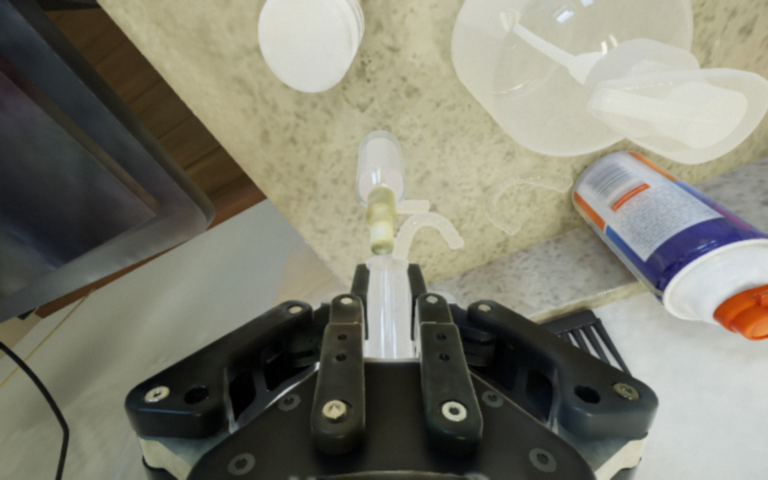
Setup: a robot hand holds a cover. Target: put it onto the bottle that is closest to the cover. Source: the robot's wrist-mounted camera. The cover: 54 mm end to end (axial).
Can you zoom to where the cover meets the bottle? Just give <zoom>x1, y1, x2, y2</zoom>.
<zoom>310, 210, 470, 370</zoom>
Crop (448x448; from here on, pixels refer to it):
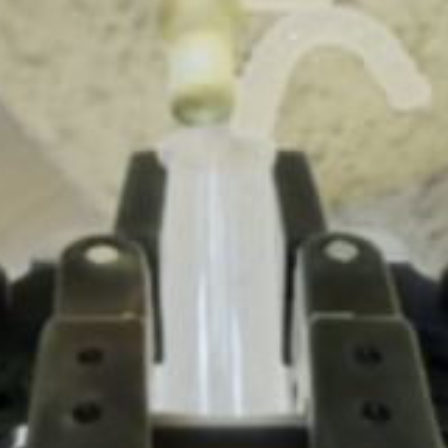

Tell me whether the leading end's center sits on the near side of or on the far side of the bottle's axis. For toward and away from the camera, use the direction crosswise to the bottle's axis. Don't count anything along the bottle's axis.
Far side

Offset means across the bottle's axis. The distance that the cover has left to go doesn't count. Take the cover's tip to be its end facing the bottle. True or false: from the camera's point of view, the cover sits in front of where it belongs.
False

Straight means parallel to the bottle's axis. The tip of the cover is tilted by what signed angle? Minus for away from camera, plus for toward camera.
+25°
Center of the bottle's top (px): [202, 107]
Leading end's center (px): [216, 148]
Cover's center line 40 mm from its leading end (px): [220, 378]
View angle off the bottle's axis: 38°
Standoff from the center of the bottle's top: 5 mm
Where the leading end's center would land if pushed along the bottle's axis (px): [215, 130]
